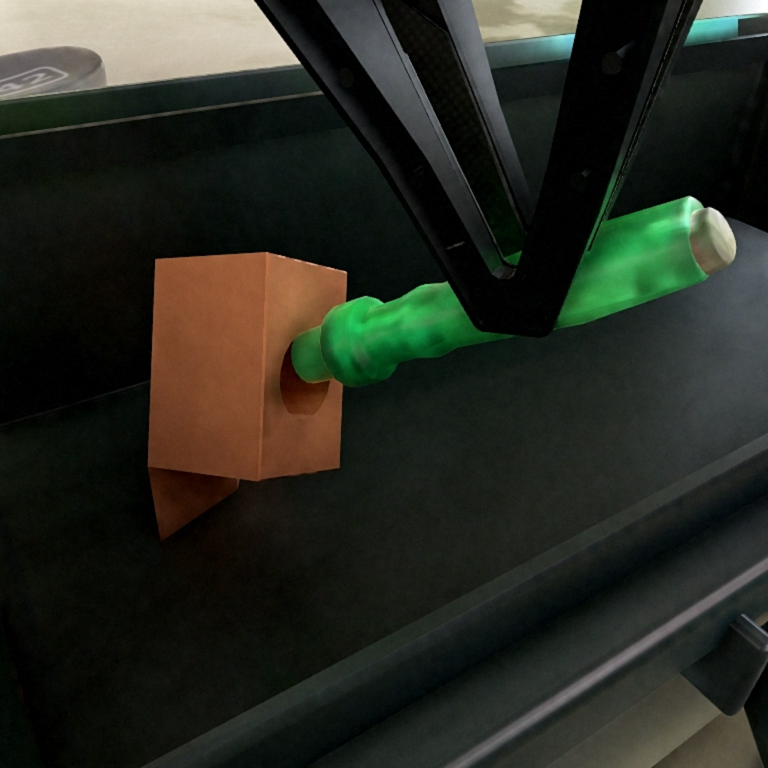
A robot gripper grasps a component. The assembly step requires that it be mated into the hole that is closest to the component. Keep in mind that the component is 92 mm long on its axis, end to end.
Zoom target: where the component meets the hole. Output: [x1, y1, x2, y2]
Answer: [170, 160, 520, 510]
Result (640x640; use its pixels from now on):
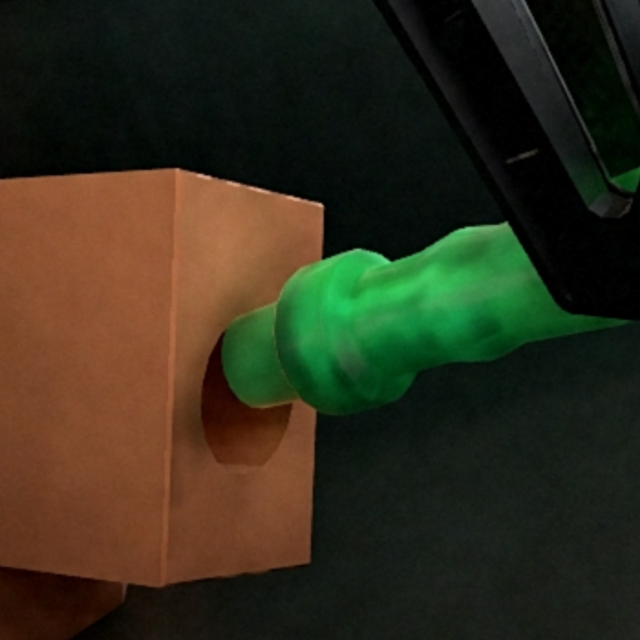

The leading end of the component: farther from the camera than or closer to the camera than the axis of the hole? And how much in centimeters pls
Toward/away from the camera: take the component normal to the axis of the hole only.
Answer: closer, 0.19 cm

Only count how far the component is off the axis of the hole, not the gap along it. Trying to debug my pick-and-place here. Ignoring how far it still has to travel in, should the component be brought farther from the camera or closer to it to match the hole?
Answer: Farther

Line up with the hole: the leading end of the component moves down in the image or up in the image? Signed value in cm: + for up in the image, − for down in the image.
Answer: -0.40

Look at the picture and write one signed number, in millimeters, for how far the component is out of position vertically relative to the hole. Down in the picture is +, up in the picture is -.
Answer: -4.0 mm

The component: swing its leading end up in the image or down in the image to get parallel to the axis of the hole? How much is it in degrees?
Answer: up, 14°

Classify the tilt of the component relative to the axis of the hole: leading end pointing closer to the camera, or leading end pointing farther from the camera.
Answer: farther

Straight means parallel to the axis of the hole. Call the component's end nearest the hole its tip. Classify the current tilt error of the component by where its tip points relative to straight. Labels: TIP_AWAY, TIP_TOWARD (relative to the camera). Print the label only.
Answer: TIP_AWAY
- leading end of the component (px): (251, 362)
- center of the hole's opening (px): (249, 393)
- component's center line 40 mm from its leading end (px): (513, 278)
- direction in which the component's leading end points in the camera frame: [-0.76, 0.20, 0.62]
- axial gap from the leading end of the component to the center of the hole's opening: 0.15 cm
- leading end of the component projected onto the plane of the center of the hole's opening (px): (241, 361)
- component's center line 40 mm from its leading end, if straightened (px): (545, 370)
